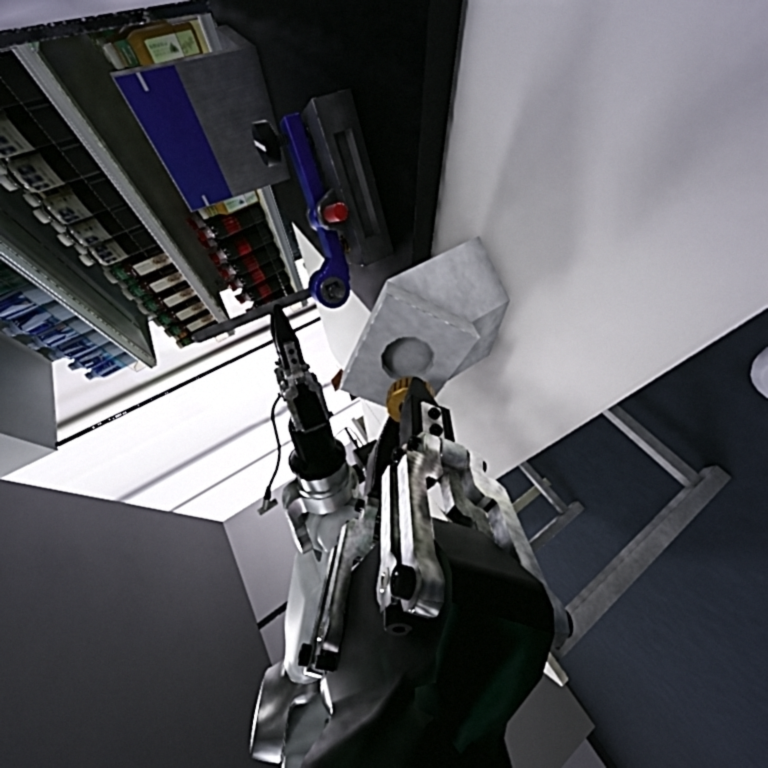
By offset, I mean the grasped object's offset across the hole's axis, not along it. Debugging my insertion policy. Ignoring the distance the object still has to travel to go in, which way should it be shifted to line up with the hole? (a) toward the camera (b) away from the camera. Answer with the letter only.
a
